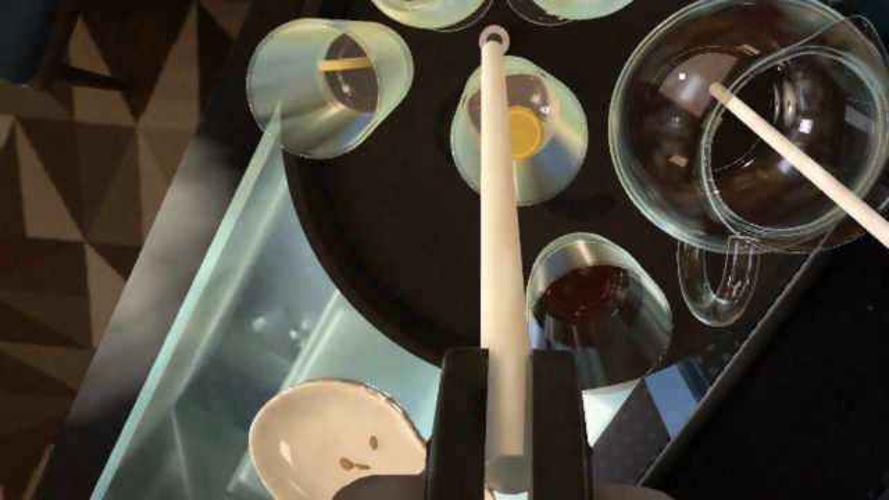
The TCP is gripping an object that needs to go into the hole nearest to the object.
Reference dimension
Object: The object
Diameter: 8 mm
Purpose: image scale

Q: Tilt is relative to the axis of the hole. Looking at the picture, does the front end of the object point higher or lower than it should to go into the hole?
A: higher
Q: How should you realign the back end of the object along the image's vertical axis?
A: Tilt it up
